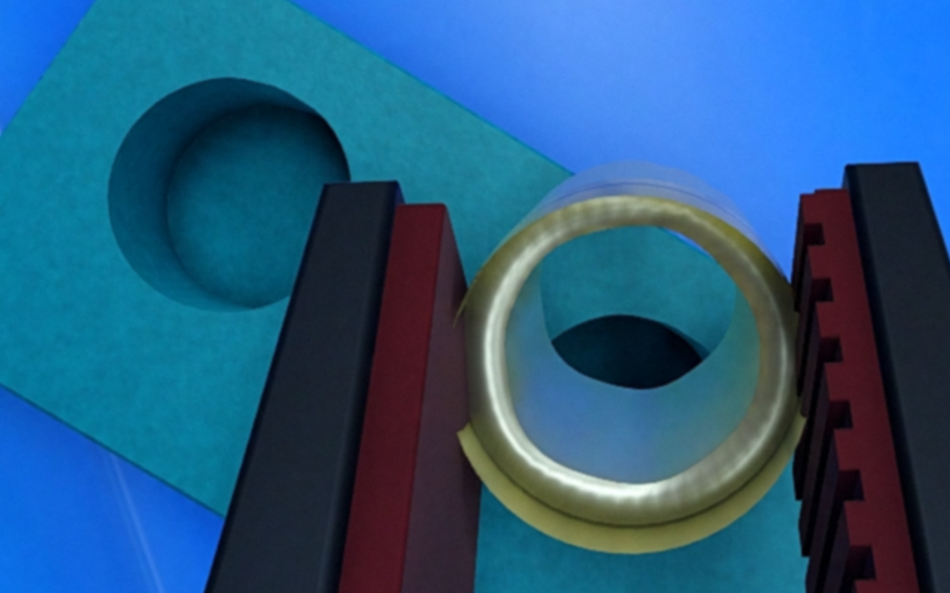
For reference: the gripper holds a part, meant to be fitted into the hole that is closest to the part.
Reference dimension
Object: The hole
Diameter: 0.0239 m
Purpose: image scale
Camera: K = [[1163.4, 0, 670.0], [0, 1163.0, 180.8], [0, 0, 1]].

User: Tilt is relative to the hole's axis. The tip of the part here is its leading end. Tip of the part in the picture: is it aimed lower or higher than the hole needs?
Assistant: higher

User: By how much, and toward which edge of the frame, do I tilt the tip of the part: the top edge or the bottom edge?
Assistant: 10° toward the bottom edge

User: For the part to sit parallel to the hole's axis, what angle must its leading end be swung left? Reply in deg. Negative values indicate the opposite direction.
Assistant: 5

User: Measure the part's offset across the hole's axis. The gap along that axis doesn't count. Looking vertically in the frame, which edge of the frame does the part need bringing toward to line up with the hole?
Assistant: The bottom edge

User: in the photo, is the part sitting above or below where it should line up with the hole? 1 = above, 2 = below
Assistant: 1
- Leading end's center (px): (637, 290)
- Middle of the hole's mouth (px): (624, 431)
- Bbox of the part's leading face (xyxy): [505, 159, 768, 418]
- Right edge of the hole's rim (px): (740, 430)
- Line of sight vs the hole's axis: 8 degrees
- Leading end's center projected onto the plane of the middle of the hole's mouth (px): (625, 290)
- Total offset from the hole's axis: 14.4 mm
